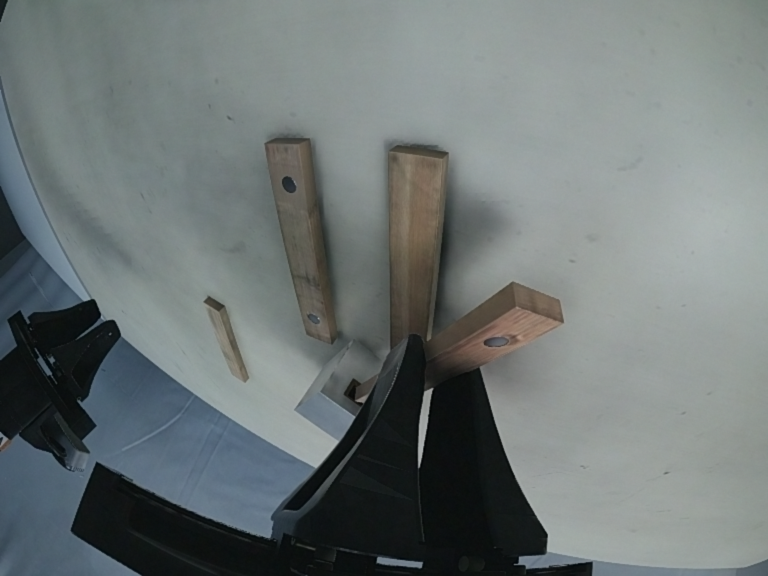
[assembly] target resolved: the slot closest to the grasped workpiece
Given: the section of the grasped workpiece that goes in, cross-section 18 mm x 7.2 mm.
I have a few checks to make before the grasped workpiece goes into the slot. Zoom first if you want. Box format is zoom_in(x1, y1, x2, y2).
zoom_in(310, 340, 410, 440)
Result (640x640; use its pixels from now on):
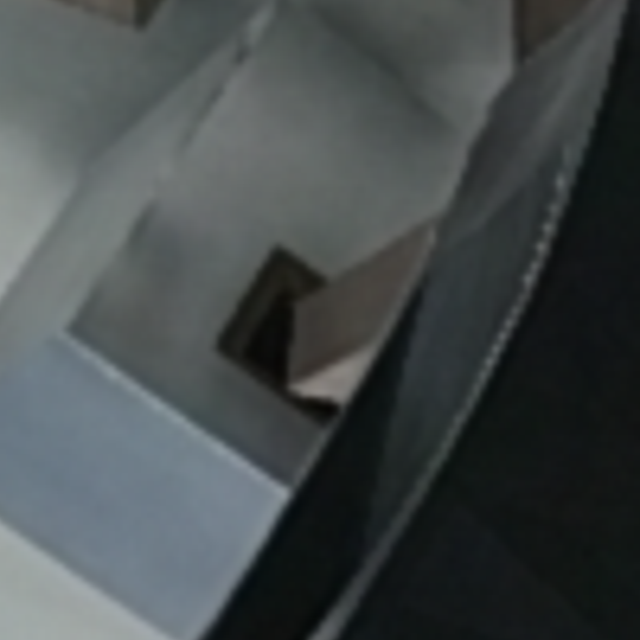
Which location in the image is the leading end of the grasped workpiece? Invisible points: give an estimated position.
[398, 366]
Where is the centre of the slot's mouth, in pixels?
[365, 381]
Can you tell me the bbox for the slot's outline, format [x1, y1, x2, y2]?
[240, 267, 485, 493]
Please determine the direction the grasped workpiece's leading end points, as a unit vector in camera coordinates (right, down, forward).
[-0.40, 0.46, 0.79]
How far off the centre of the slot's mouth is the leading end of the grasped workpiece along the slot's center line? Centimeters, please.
0.55 cm
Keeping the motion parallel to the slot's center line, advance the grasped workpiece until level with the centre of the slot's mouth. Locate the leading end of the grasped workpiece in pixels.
[367, 382]
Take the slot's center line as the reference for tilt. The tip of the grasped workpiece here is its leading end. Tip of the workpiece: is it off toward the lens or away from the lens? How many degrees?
Away from the lens, 5°
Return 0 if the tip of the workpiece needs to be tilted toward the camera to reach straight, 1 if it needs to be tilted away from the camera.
0
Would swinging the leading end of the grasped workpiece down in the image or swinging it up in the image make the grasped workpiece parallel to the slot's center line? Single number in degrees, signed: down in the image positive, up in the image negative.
0
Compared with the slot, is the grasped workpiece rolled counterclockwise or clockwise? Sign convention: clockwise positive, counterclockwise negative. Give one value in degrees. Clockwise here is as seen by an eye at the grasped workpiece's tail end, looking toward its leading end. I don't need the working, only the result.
-25
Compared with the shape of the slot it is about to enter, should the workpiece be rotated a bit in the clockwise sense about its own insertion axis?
Yes
